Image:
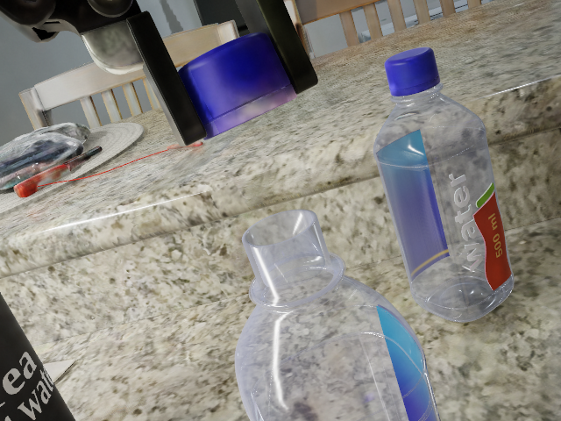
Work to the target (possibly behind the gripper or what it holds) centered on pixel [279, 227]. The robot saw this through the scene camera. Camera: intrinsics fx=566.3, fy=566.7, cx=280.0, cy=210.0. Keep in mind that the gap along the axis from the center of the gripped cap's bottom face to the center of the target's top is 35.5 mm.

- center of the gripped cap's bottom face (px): [250, 118]
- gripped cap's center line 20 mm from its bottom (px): [221, 56]
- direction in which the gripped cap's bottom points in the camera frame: [0.42, 0.89, 0.18]
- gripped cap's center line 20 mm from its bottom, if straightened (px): [228, 53]
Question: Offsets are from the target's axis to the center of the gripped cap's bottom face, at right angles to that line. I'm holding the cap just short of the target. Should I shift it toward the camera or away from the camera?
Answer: I should shift it toward the camera.
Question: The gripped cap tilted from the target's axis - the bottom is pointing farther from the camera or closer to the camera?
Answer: closer
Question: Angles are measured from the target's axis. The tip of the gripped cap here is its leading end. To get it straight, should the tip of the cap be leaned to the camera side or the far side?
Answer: Lean it 11° to the far side.
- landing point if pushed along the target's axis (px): [287, 222]
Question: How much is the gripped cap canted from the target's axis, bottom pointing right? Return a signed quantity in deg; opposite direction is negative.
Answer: 6
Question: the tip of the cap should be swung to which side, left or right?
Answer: left
